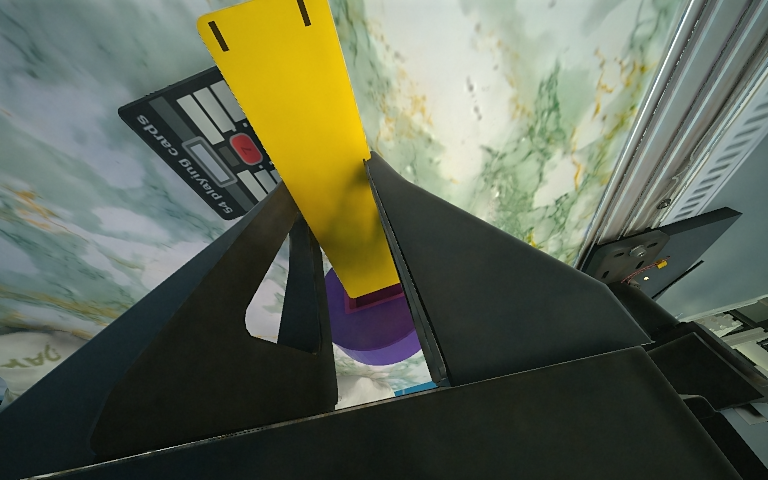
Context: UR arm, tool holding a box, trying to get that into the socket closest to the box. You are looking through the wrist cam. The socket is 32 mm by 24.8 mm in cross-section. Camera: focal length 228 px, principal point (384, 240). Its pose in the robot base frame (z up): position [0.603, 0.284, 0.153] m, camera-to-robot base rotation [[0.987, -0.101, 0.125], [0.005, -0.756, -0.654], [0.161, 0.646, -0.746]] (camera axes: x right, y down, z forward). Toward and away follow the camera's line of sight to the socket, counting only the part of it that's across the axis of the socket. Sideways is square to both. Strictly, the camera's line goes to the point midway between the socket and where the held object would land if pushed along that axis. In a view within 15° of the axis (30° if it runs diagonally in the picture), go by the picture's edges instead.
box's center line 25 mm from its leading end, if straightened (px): (356, 243)
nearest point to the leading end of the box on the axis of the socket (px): (365, 270)
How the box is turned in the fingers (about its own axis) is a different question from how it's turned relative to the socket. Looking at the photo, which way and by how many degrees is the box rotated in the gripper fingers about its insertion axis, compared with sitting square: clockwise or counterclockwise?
counterclockwise, 6°
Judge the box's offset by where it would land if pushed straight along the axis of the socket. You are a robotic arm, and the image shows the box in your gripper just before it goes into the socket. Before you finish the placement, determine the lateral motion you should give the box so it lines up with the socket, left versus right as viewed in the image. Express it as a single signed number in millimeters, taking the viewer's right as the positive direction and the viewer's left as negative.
-3 mm
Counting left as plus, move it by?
3 mm
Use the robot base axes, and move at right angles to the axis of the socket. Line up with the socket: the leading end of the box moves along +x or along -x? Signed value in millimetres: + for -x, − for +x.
4
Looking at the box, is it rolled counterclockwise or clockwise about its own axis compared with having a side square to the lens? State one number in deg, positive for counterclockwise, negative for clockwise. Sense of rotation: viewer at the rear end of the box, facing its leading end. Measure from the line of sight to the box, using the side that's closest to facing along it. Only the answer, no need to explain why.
-5
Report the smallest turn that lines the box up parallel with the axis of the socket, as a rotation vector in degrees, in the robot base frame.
[2, 1, 4]
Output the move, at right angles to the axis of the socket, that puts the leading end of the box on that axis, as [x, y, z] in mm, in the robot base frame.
[-4.1, -1.3, -5.4]
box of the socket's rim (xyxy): [347, 260, 403, 310]
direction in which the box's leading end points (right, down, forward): [0.23, 0.73, 0.64]
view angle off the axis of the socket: 40 degrees
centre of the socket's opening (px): (373, 283)
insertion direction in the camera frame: [0.30, 0.69, 0.66]
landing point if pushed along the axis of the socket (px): (381, 289)
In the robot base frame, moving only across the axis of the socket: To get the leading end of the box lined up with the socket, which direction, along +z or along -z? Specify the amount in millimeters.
-z, 5 mm
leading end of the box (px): (374, 275)
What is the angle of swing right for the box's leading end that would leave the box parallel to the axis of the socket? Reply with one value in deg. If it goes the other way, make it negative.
5
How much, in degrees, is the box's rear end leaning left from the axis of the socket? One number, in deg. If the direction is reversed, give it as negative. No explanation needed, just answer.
-5
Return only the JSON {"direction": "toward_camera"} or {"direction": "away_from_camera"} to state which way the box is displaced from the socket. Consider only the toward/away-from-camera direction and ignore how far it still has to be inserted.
{"direction": "toward_camera"}
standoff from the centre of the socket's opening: 13 mm
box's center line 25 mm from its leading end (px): (360, 241)
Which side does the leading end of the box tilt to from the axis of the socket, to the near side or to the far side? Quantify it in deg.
near side, 1 degree
